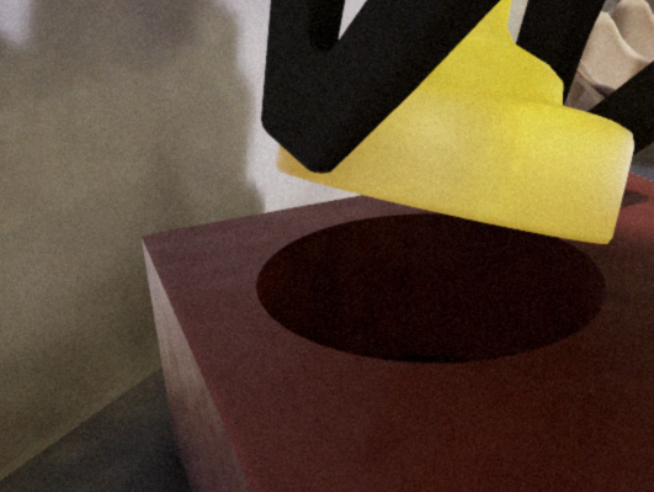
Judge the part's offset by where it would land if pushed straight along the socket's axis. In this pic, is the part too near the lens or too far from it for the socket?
Too far
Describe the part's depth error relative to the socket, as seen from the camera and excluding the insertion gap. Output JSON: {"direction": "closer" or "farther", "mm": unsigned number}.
{"direction": "farther", "mm": 1.4}
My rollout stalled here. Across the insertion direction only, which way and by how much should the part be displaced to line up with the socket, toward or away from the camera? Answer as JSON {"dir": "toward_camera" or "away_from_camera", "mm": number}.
{"dir": "toward_camera", "mm": 1.4}
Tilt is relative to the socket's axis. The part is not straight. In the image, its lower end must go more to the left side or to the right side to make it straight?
right
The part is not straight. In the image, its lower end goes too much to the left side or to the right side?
left
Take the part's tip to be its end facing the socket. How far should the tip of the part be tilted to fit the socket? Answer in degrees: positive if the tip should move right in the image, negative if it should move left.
+14°
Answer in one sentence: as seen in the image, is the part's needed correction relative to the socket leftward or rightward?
Its needed correction is leftward.
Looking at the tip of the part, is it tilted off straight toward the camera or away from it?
Toward
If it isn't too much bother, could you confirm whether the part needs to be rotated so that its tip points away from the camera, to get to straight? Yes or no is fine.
Yes
